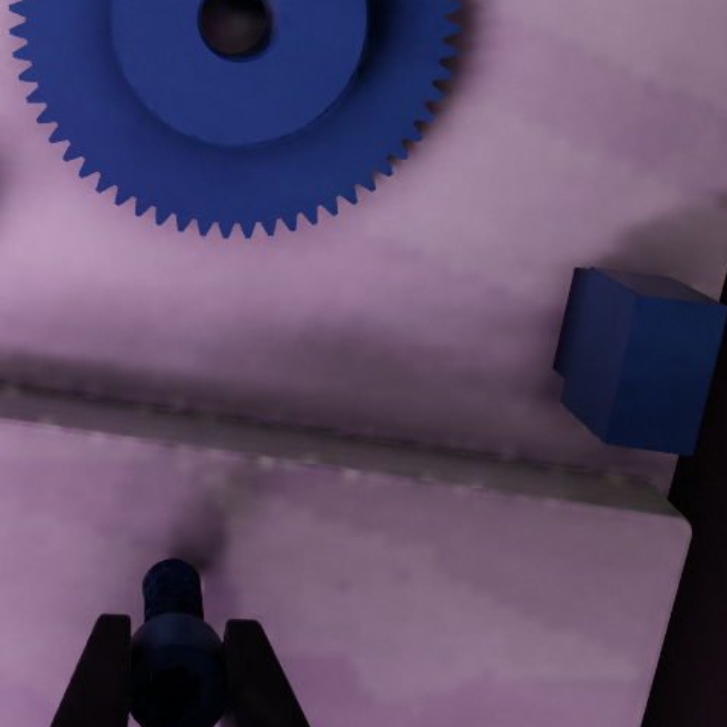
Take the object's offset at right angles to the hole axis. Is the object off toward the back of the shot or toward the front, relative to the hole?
Toward the front
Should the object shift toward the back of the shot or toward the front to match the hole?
Toward the back
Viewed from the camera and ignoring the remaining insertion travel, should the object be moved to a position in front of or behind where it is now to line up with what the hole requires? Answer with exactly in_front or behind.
behind
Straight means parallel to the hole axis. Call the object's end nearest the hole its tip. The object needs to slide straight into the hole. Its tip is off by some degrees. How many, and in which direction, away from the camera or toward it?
3 degrees, away from the camera.
